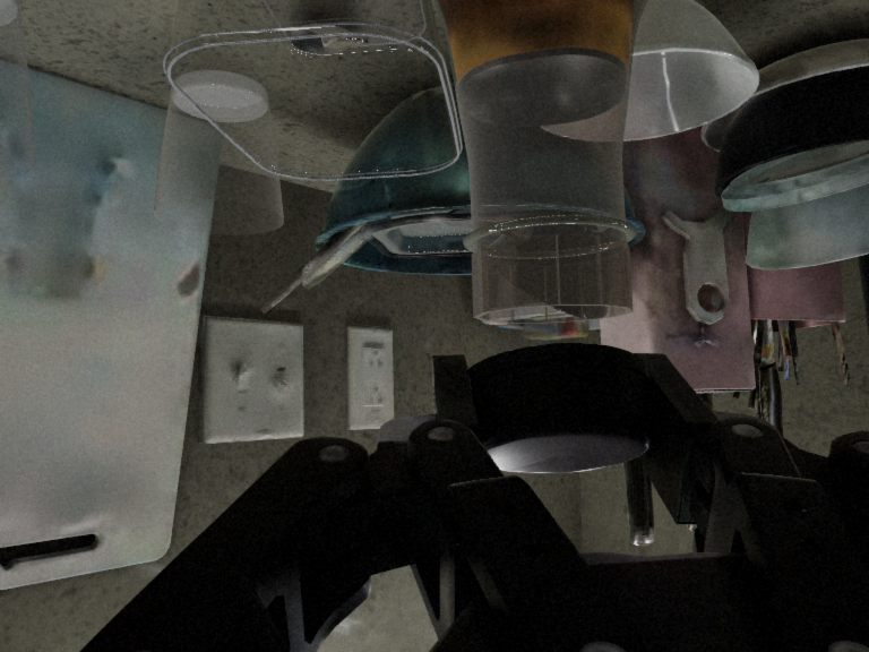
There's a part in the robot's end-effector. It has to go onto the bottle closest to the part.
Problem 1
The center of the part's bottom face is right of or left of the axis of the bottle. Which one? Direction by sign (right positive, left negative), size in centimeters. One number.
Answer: -0.06
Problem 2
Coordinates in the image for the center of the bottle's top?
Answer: (552, 314)
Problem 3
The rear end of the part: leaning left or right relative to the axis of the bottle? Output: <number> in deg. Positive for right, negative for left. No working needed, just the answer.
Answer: 3
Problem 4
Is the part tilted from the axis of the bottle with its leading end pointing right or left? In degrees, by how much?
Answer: Left, 3 deg
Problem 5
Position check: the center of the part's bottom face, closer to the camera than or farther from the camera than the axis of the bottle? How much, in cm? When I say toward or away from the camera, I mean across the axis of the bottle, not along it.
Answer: Can't tell exactly from this view: probably between 0.30 cm closer and 0.70 cm farther. I'd look again from closer, or from another side.
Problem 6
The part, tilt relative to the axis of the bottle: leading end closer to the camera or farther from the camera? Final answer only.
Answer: Farther
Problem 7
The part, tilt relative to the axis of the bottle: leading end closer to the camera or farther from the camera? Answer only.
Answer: Farther
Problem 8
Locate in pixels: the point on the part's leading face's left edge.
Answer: (461, 384)
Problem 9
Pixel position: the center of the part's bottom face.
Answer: (552, 377)
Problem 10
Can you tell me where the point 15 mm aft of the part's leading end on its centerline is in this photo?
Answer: (558, 442)
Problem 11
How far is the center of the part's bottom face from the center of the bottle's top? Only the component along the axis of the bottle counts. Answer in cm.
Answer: 1.41 cm
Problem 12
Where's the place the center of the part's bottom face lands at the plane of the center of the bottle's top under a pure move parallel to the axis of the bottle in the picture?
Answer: (549, 315)
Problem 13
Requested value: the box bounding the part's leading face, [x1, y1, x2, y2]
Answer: [461, 341, 646, 406]
